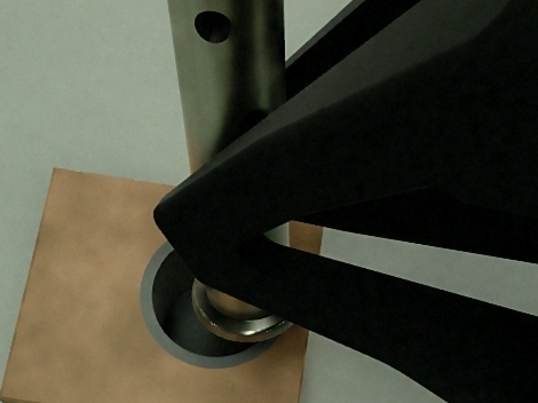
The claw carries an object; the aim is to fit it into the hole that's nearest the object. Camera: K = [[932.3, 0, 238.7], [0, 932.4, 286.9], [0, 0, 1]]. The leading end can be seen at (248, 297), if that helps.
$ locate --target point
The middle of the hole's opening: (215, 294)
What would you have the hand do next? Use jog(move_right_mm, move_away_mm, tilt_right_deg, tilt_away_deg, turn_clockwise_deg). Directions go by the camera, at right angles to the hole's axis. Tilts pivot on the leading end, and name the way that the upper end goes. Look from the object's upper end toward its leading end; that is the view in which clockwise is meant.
jog(-5.5, 1.5, 5, -21, 0)
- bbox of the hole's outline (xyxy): [152, 234, 279, 356]
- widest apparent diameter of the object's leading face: 112 px
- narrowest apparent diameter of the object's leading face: 88 px
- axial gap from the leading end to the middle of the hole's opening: 3.5 mm
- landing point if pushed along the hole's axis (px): (248, 304)
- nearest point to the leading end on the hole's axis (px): (215, 288)
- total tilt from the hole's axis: 21.1 degrees
